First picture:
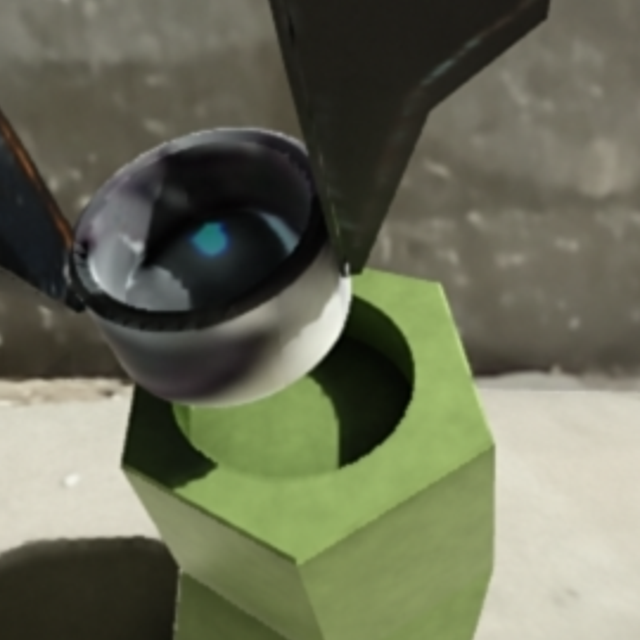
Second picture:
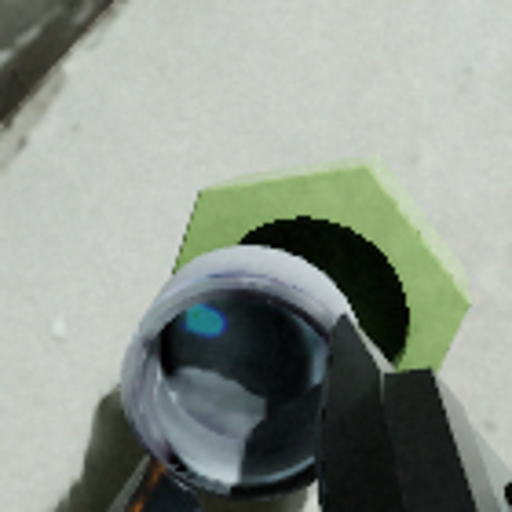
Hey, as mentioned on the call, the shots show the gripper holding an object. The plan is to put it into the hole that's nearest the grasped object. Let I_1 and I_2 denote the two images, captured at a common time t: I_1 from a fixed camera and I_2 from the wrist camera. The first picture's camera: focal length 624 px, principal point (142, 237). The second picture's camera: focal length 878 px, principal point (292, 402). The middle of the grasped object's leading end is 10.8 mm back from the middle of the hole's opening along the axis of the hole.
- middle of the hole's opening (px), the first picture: (285, 369)
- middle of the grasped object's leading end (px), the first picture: (225, 301)
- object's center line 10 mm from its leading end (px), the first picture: (203, 248)
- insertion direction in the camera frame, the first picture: [0.31, 0.76, 0.57]
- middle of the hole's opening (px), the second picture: (304, 323)
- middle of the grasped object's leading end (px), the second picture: (252, 350)
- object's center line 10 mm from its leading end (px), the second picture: (244, 380)
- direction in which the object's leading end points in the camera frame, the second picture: [0.07, -0.43, 0.90]
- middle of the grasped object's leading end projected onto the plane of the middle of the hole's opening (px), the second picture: (266, 331)
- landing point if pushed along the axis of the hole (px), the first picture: (245, 359)
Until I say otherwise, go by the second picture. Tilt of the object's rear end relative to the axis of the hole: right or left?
right
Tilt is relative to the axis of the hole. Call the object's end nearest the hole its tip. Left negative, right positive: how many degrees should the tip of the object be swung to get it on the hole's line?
4.2°
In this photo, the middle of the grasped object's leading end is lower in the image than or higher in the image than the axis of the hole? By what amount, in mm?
1.4 mm lower
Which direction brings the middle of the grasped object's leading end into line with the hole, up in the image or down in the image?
up
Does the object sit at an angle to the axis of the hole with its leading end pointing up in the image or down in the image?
up
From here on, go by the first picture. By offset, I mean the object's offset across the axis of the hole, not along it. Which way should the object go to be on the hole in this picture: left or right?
right
